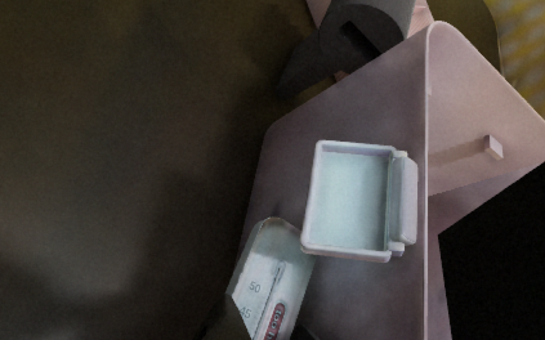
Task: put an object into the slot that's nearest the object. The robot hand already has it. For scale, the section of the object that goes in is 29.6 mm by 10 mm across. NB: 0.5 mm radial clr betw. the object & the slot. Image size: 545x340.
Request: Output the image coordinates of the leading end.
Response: (289, 228)
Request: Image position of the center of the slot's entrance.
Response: (360, 43)
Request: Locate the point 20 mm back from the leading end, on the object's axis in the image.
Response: (273, 270)
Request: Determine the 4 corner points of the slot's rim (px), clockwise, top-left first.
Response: (336, 29), (349, 19), (384, 56), (370, 64)
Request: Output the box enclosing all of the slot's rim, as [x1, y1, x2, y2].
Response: [336, 19, 384, 64]
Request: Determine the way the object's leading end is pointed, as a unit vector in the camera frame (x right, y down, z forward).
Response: [0.31, -0.78, 0.54]
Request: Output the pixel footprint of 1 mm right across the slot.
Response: 1.7
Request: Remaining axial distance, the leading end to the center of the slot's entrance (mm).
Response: 128.6 mm
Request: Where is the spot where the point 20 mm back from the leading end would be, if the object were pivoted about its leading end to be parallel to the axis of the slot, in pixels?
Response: (275, 270)
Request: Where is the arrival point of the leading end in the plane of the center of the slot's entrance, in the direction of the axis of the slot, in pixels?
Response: (353, 47)
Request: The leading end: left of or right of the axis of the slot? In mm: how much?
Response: 3.2 mm left
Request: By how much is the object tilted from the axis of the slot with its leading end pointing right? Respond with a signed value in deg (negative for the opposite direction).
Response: 1
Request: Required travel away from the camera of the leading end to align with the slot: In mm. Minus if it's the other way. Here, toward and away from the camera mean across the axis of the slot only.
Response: -4.9
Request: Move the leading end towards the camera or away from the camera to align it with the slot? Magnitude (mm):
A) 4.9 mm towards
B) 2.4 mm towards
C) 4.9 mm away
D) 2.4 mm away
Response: A
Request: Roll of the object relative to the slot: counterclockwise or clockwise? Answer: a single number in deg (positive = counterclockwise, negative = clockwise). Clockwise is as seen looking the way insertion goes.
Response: 5
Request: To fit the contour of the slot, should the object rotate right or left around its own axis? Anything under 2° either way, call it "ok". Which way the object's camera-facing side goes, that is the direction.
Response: Right
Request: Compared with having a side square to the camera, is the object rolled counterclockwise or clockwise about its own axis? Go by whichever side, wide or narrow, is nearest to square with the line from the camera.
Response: Clockwise
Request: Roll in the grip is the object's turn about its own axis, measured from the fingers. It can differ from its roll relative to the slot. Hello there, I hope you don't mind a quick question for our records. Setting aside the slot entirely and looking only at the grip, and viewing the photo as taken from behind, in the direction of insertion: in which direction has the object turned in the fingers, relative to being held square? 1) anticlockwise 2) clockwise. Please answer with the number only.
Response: 2
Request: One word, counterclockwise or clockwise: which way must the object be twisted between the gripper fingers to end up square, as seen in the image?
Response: counterclockwise
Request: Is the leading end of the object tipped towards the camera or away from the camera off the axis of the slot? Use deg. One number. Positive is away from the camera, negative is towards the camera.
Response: -4
